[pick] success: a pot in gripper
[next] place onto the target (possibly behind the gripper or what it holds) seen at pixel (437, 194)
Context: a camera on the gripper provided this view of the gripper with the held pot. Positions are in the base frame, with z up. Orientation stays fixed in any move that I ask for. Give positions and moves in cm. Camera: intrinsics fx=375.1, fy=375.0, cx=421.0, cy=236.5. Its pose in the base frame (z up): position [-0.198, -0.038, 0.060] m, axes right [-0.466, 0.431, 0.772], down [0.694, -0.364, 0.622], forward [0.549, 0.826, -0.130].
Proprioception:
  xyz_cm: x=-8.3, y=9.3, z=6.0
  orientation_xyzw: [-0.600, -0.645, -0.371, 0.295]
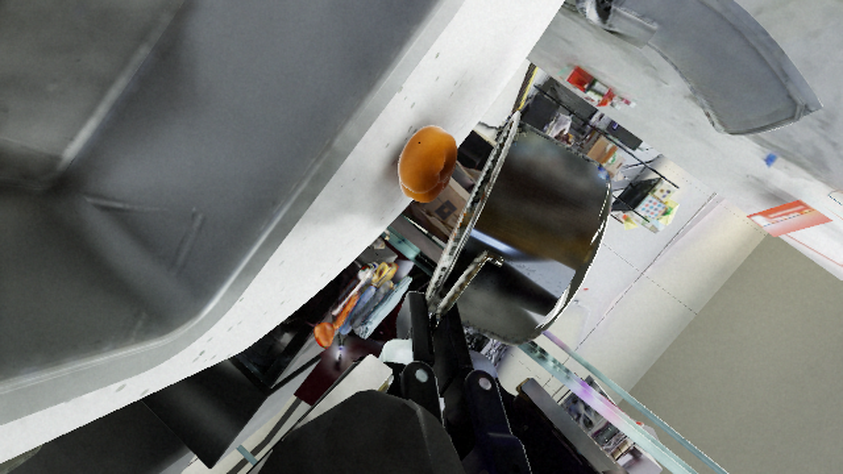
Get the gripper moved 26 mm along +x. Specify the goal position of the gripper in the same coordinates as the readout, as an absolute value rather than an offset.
x=-5.7, y=9.3, z=6.0

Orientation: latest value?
[-0.600, -0.645, -0.371, 0.295]
